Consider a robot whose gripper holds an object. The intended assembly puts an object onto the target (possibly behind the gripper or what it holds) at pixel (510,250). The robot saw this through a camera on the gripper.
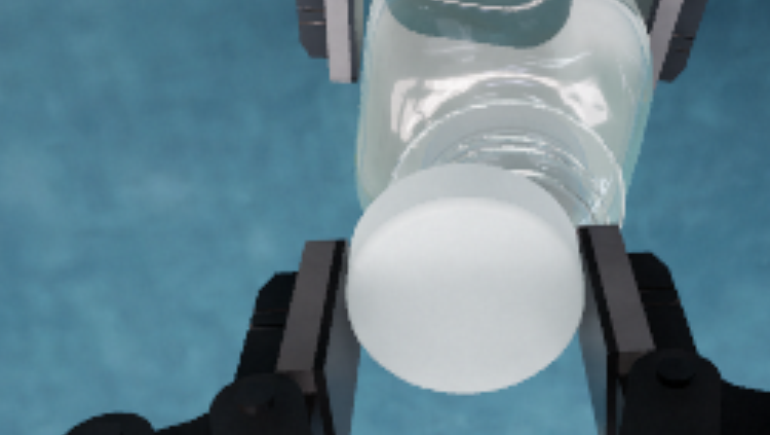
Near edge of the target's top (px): (506, 168)
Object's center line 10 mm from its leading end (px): (466, 299)
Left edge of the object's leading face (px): (350, 271)
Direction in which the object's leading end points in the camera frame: [-0.05, -0.57, 0.82]
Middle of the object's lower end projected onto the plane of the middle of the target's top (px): (464, 248)
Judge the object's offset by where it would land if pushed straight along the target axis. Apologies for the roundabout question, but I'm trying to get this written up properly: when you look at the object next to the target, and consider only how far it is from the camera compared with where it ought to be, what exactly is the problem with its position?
It's too close to the camera
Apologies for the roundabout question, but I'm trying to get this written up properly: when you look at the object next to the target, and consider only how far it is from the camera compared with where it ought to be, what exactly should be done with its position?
Move it farther from the camera
